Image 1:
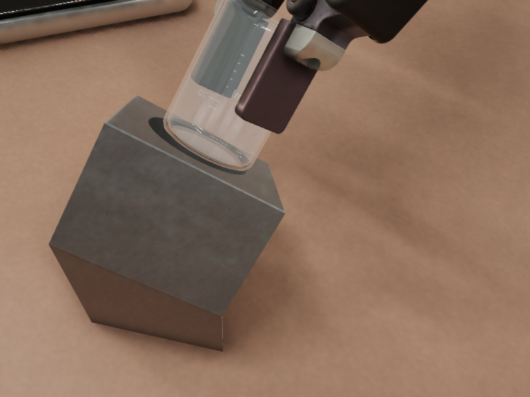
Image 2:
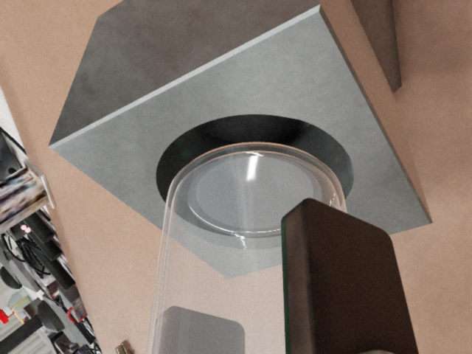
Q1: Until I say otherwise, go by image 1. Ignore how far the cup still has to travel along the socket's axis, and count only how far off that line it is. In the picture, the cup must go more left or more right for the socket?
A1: More left
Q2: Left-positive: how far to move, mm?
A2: 2.9 mm
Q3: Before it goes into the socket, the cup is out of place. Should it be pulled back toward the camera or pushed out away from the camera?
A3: Pushed out
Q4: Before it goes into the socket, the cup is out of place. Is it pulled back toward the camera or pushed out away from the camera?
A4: Pulled back
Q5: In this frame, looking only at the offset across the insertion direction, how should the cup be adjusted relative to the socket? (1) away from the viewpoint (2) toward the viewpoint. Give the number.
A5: 1
